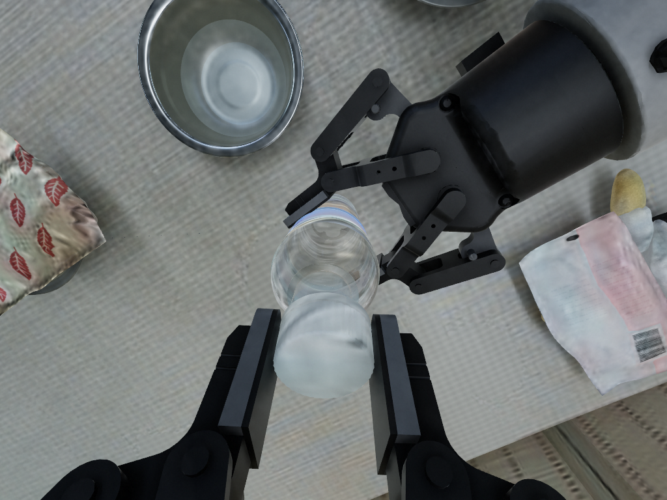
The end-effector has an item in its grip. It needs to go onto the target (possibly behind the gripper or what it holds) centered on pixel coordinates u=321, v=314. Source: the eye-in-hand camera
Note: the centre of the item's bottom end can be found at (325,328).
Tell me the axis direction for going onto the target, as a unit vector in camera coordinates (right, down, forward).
[0.02, -0.26, 0.97]
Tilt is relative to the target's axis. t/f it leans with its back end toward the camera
false
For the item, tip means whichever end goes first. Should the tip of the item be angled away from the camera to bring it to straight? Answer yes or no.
yes
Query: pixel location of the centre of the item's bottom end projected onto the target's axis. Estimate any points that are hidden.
(318,335)
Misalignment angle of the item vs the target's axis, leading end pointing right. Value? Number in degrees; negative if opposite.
-2
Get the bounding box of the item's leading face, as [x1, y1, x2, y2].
[280, 292, 370, 358]
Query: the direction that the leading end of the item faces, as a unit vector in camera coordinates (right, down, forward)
[0.01, -0.52, 0.86]
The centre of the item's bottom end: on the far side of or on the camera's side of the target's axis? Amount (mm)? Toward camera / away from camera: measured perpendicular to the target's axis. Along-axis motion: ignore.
3 mm to the camera's side
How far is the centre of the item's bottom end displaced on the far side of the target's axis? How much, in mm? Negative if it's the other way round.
-3
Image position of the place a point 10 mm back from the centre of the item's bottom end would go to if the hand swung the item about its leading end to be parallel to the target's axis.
(324,344)
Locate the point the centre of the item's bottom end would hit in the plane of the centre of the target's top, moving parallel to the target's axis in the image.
(327,308)
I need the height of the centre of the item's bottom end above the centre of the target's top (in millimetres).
15
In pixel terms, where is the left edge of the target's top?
(288,311)
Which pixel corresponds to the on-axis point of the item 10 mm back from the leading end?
(325,351)
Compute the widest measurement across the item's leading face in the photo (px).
90
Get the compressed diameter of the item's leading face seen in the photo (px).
66
